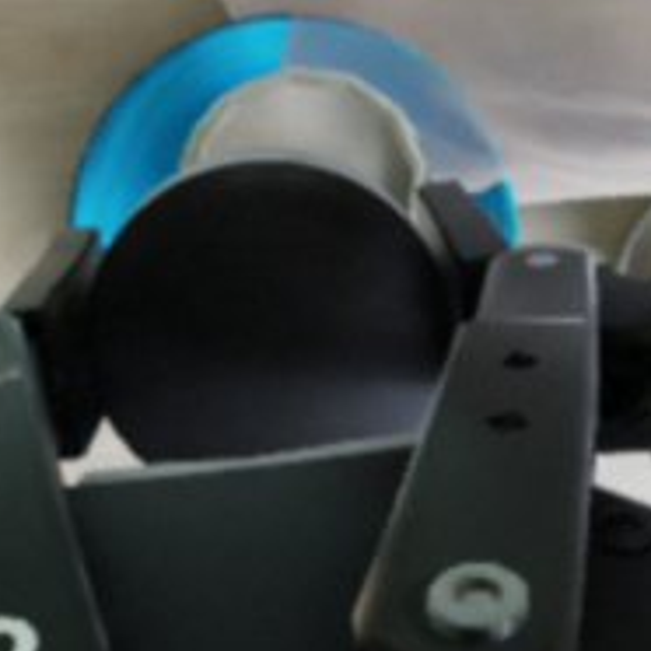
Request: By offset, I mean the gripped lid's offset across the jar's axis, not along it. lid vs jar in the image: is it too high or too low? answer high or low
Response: low

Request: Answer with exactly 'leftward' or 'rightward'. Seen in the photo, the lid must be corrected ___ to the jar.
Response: rightward

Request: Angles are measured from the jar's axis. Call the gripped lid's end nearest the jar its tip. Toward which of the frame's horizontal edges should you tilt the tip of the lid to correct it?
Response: Toward the bottom edge

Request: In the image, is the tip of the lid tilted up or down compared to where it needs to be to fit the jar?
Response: up

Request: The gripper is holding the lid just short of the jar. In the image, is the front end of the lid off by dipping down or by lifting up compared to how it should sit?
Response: up
